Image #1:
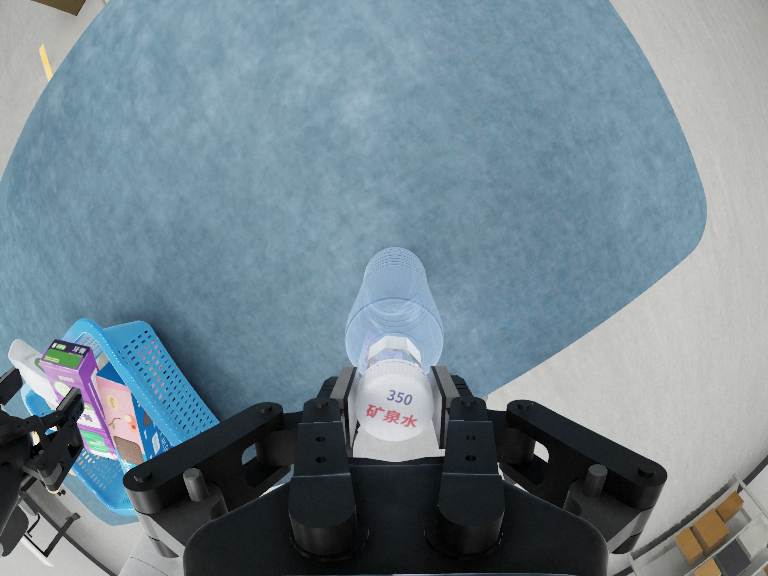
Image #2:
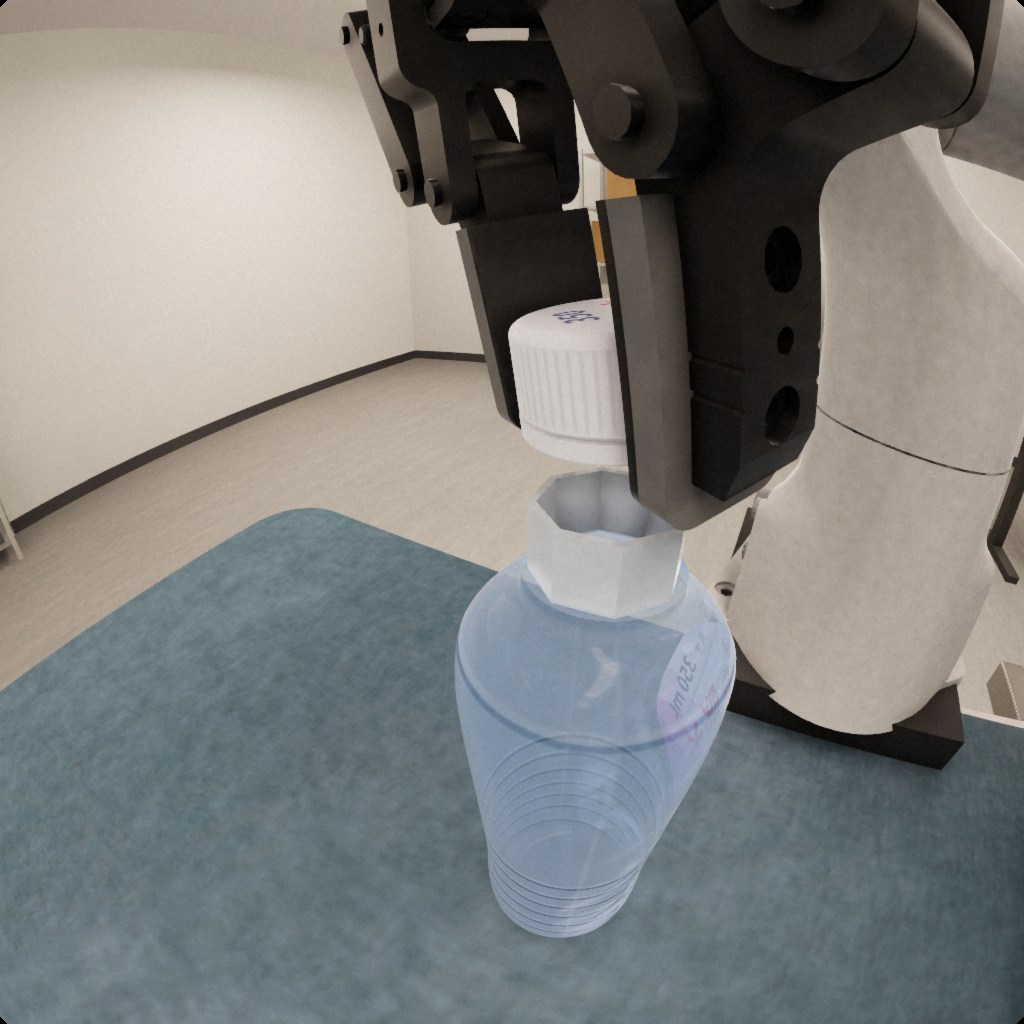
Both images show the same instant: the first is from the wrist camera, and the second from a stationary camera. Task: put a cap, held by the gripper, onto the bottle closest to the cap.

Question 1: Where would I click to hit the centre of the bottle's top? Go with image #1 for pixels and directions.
x=393, y=372
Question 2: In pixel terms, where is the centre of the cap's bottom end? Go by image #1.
x=394, y=392
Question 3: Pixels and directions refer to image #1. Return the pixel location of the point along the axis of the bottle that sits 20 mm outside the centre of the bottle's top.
x=393, y=396
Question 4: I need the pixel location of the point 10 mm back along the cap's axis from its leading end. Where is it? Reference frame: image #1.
x=394, y=402
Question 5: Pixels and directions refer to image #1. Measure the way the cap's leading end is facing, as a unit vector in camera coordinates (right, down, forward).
[0.02, -0.17, 0.99]
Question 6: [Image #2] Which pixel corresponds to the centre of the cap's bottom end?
x=627, y=418
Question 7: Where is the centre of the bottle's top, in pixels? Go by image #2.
x=611, y=501
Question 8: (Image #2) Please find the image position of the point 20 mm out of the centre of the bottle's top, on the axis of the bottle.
x=618, y=381
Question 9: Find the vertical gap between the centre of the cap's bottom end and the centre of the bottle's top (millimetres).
13.8
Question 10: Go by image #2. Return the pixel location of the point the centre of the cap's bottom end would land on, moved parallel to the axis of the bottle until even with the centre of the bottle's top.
x=620, y=497
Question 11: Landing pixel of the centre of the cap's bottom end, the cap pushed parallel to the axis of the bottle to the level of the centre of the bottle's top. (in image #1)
x=394, y=376
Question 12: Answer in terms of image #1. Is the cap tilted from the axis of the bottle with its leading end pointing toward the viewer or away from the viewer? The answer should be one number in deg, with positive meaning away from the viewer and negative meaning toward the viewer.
8
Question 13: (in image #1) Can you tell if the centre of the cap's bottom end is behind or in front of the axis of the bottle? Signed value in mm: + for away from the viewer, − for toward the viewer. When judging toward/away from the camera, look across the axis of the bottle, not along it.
2.3
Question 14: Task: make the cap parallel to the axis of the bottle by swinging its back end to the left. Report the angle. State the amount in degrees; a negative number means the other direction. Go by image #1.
1
